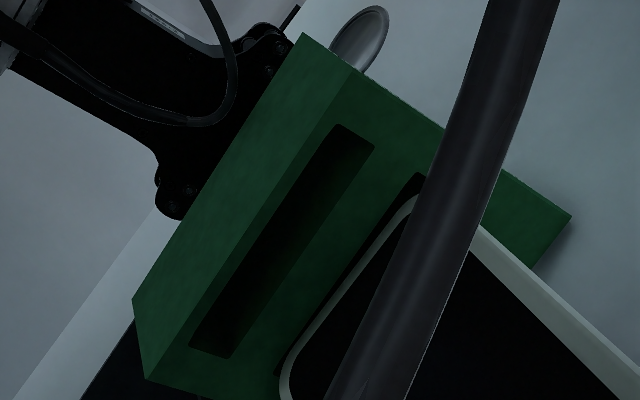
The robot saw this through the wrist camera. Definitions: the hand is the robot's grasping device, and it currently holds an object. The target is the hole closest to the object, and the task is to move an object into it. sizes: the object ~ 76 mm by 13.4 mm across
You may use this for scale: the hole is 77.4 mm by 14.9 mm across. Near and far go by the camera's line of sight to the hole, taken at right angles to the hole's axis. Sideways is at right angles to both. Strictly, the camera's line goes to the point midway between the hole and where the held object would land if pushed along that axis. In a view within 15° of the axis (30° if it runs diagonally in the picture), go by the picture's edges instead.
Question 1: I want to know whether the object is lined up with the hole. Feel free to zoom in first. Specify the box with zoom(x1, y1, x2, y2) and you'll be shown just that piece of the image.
zoom(170, 70, 500, 400)
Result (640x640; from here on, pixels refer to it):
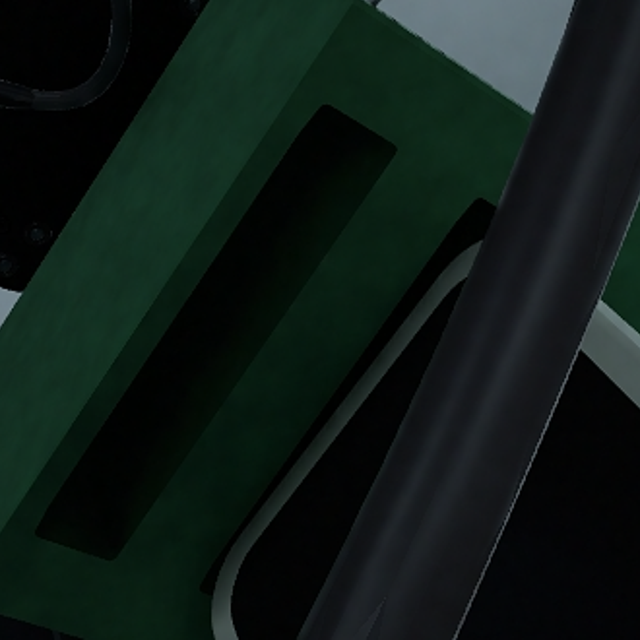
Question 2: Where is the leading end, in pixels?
(367, 422)
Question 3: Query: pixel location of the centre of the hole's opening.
(365, 415)
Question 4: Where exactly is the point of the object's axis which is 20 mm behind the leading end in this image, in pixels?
(411, 493)
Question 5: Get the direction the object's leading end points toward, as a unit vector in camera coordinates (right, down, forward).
[-0.27, -0.39, 0.88]
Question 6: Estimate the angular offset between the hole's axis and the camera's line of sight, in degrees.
40.6
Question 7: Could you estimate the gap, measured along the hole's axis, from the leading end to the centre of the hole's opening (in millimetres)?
1.0
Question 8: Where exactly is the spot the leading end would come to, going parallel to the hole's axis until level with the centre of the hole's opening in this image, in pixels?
(364, 418)
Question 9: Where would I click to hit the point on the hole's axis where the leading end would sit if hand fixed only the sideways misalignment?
(367, 419)
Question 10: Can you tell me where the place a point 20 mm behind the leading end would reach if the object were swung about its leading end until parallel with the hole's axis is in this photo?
(420, 497)
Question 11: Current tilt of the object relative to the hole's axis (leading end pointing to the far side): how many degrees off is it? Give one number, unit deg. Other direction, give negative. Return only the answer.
4.5
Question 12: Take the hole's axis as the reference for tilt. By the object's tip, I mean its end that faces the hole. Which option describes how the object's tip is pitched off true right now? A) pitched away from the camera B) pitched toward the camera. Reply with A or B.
A
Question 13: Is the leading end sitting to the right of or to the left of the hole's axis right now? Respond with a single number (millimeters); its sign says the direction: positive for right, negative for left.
-0.3
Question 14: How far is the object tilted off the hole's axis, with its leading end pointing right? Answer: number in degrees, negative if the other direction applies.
1.9
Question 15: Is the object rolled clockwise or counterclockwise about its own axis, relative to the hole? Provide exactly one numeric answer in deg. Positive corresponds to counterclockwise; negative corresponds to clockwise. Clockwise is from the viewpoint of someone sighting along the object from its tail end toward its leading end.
-2.3
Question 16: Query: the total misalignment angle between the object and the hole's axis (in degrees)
4.9
